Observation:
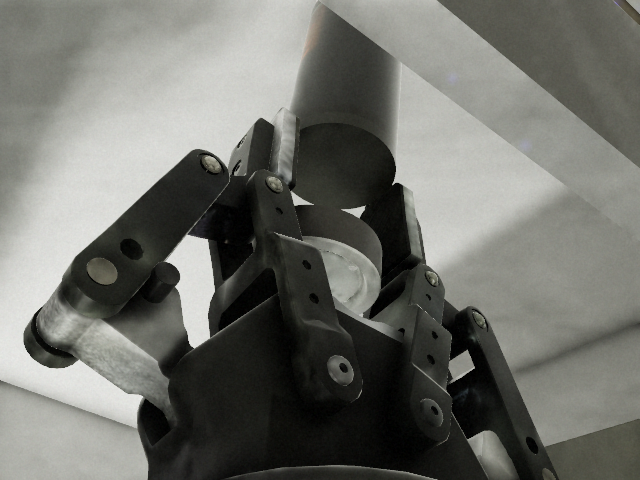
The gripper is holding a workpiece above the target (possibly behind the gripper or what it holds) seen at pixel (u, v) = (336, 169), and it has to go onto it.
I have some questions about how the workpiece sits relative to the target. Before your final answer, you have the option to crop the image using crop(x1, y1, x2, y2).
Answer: crop(220, 80, 460, 320)
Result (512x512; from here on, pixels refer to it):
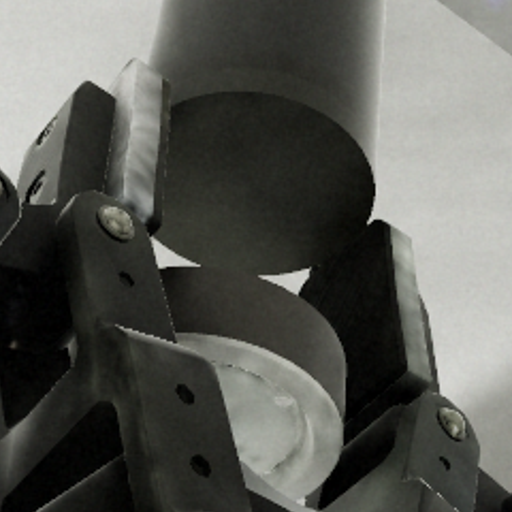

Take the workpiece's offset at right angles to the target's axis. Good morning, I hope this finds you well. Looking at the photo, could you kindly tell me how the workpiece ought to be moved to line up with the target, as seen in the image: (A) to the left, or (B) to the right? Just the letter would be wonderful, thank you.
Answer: B

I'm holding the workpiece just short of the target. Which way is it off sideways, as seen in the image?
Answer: Left.

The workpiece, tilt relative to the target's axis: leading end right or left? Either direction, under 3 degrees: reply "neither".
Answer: neither

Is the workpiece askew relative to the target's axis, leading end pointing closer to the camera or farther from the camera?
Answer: farther

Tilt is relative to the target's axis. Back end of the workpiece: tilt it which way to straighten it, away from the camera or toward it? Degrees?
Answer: Away from the camera, 2°

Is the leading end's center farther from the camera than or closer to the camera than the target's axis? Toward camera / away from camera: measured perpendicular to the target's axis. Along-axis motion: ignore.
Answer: farther

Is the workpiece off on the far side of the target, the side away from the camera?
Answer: Yes

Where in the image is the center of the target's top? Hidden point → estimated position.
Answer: (248, 190)

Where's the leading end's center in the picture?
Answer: (204, 365)

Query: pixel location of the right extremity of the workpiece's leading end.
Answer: (344, 382)

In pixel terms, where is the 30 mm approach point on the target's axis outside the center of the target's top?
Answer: (229, 334)

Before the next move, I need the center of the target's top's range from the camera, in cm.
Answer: 21.4 cm

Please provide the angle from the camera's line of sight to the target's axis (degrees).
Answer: 44

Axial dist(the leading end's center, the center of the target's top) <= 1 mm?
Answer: no

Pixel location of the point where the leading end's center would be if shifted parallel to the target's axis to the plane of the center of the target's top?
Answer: (228, 195)
